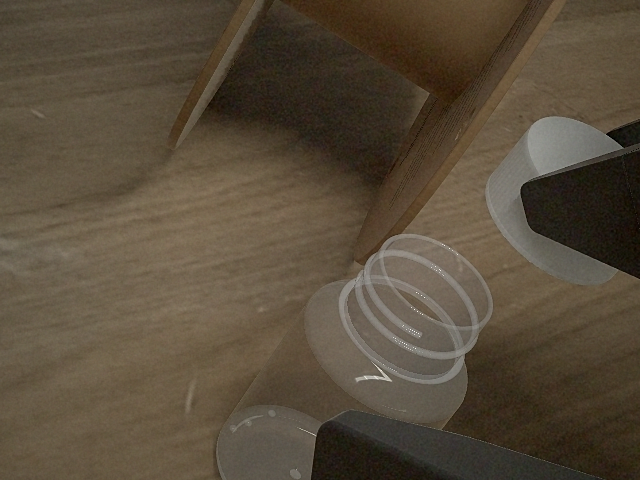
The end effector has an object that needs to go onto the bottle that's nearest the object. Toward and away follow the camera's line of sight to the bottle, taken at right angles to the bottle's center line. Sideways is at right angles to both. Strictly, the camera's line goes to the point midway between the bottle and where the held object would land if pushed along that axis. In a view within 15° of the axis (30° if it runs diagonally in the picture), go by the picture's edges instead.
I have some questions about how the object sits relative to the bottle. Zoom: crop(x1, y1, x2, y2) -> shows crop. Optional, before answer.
crop(260, 20, 640, 400)
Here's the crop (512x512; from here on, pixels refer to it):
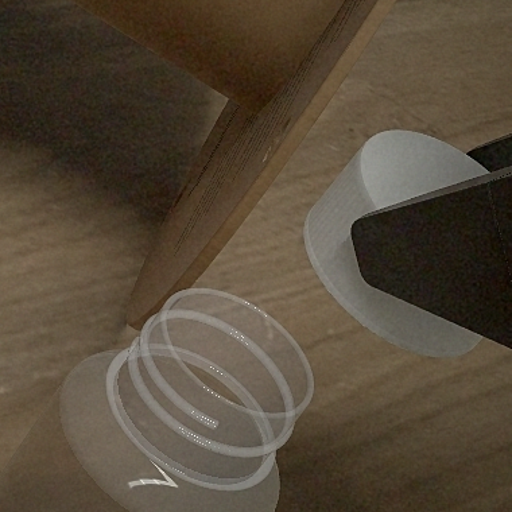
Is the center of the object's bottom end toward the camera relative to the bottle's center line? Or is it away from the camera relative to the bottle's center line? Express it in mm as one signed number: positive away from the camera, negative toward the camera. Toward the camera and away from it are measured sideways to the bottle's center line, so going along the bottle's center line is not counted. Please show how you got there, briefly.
Lower end at (393, 276), bottle at (239, 350)
Gap along the axis ≈ 24.5 mm
Pushed straight on, it lands at (321, 371)
Its miss has a component of 32.6 px away from the camera
Scale that way ≈ 3.14 px/mm
Offset = 32.6 / 3.14 = 10.4 mm
=> 10.4
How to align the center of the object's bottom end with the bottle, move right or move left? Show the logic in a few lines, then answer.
Lower end at (393, 276), bottle at (239, 350)
Gap along the axis ≈ 24.5 mm
Pushed straight on, it lands at (321, 371)
Its miss has a component of 78.3 px right
Scale that way ≈ 5.7 px/mm
Offset = 78.3 / 5.7 = 13.7 mm
=> Left
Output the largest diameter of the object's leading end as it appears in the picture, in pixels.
213 px
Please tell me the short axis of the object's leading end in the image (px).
113 px
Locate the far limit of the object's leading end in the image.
(425, 231)
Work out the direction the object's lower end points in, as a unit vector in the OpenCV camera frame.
[-0.47, 0.65, 0.60]
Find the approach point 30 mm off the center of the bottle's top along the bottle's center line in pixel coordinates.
(326, 230)
